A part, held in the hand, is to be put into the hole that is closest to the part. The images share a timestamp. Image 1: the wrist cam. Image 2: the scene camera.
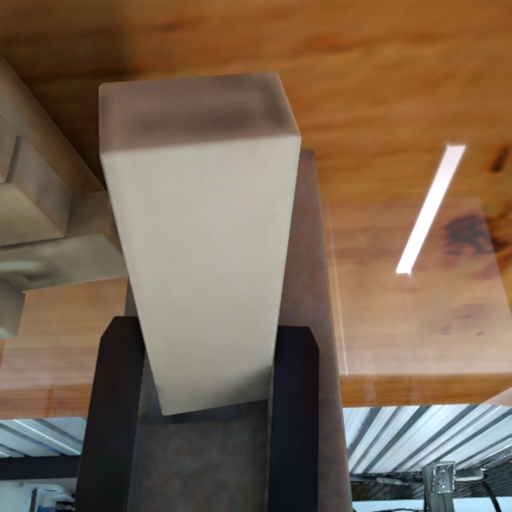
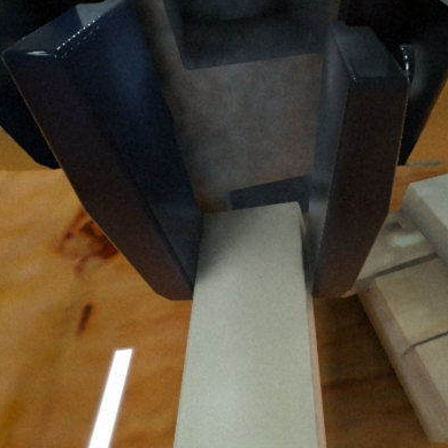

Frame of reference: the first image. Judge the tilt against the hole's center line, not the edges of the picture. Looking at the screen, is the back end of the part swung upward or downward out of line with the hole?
upward
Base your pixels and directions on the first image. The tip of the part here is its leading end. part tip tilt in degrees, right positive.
-12
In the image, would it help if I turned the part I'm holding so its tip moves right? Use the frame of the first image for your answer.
Yes
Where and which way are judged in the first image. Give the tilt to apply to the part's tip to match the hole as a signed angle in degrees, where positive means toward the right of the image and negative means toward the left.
+12°
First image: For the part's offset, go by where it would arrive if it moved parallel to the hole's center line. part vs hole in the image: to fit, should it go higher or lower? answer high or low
low
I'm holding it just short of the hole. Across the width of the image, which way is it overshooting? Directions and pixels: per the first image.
To the right.
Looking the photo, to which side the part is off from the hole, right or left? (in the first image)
Right
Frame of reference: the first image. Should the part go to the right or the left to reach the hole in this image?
The left
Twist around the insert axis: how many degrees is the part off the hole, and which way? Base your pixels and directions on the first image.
10°, counterclockwise
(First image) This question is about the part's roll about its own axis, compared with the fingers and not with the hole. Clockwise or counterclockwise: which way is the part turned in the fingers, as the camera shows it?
counterclockwise
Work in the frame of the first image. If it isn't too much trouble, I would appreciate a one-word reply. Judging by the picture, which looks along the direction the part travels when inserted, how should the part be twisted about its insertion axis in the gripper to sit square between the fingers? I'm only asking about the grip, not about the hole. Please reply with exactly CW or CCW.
CW
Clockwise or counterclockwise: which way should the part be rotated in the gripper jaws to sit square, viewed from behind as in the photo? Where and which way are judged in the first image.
Clockwise
